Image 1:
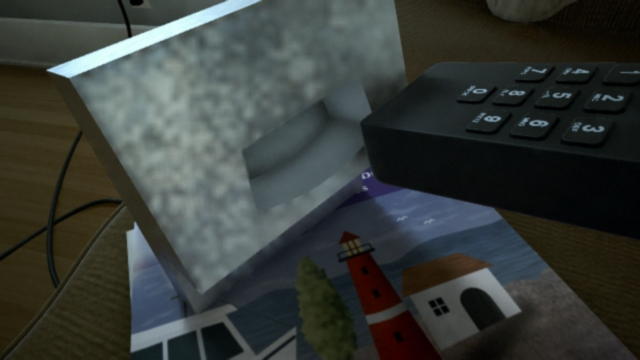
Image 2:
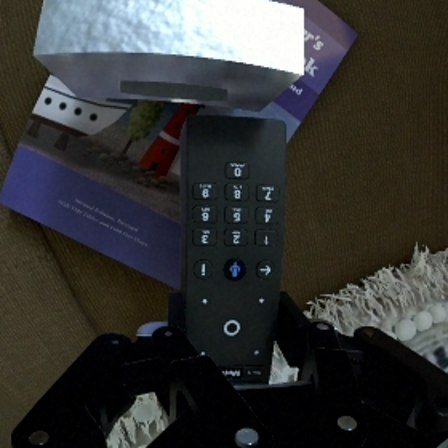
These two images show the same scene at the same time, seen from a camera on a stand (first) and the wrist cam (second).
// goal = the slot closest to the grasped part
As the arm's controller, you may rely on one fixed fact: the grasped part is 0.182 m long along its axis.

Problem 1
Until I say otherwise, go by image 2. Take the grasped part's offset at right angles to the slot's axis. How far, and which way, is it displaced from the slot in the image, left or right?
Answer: 27.5 mm right
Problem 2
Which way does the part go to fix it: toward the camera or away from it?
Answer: Toward the camera, 7.2 mm.
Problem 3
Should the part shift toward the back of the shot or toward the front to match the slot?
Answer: Toward the front
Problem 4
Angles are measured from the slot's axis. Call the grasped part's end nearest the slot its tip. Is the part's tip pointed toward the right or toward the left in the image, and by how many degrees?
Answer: Toward the left, 5.1°
